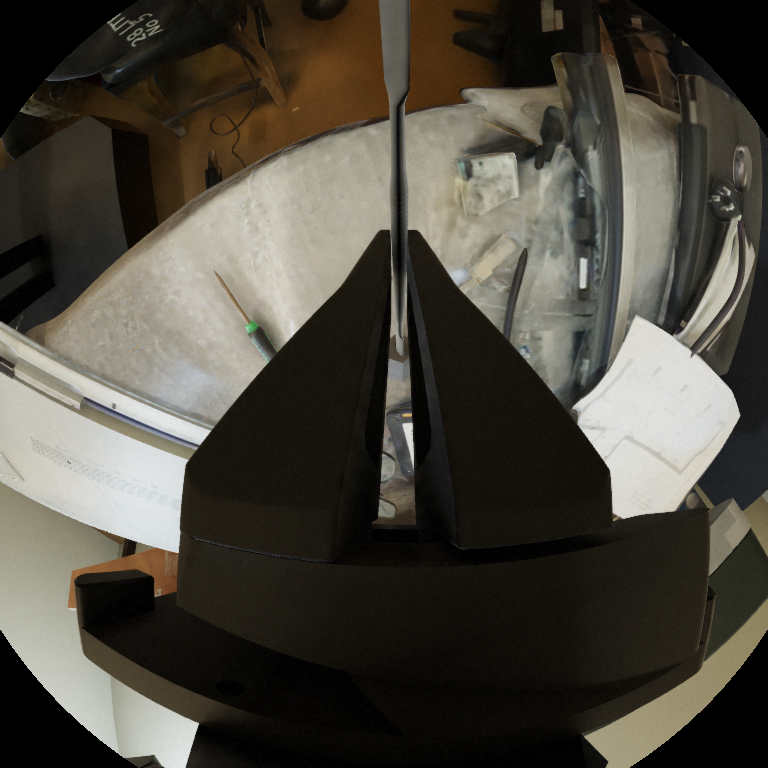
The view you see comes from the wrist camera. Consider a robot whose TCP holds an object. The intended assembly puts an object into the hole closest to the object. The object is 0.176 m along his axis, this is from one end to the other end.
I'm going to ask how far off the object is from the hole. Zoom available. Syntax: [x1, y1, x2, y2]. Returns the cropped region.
[340, 310, 440, 410]
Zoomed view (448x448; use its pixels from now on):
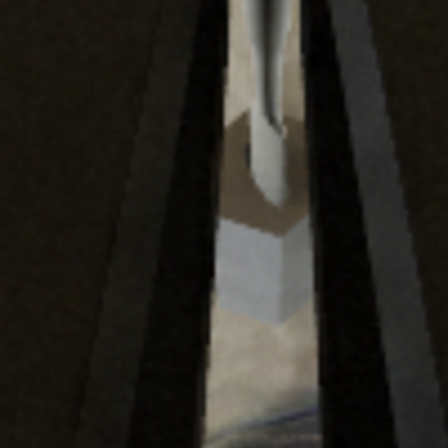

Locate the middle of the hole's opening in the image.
(266, 169)

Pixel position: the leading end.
(267, 195)

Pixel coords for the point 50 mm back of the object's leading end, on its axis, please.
(267, 40)

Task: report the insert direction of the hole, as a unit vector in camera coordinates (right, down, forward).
[0.05, 0.27, 0.96]

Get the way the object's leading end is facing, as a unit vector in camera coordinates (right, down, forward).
[0.05, 0.20, 0.98]

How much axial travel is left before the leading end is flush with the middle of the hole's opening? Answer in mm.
0.2 mm

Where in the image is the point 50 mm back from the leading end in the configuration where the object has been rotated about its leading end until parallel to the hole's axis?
(265, 4)

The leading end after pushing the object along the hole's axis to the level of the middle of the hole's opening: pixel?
(267, 196)

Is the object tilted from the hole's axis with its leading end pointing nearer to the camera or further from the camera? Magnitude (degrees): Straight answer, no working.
further, 4°

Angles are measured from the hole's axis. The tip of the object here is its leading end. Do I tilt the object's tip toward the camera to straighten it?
Yes.

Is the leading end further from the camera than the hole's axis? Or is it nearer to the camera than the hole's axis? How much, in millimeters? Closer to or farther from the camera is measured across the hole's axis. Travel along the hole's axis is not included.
nearer, 3.6 mm

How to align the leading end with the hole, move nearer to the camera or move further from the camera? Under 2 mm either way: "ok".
further

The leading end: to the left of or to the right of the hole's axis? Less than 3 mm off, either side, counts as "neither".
neither
